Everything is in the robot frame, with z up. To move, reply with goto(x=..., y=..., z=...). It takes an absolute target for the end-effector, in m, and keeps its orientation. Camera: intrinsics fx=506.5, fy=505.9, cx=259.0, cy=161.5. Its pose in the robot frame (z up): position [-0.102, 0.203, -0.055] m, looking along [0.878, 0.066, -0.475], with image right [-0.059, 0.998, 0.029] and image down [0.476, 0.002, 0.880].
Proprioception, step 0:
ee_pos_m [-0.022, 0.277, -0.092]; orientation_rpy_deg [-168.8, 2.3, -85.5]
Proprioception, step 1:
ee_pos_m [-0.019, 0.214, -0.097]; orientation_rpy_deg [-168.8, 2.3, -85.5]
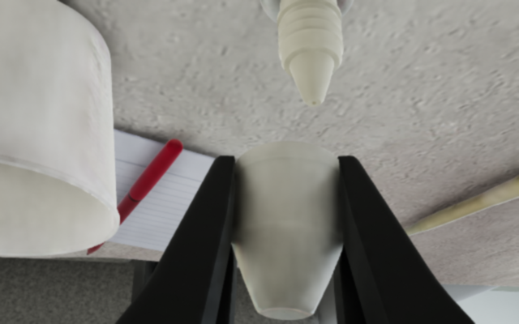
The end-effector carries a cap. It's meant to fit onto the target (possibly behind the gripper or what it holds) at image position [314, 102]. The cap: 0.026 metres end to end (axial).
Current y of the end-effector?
0.214 m
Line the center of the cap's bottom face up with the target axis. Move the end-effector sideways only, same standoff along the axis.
goto(x=-0.018, y=0.220, z=-0.097)
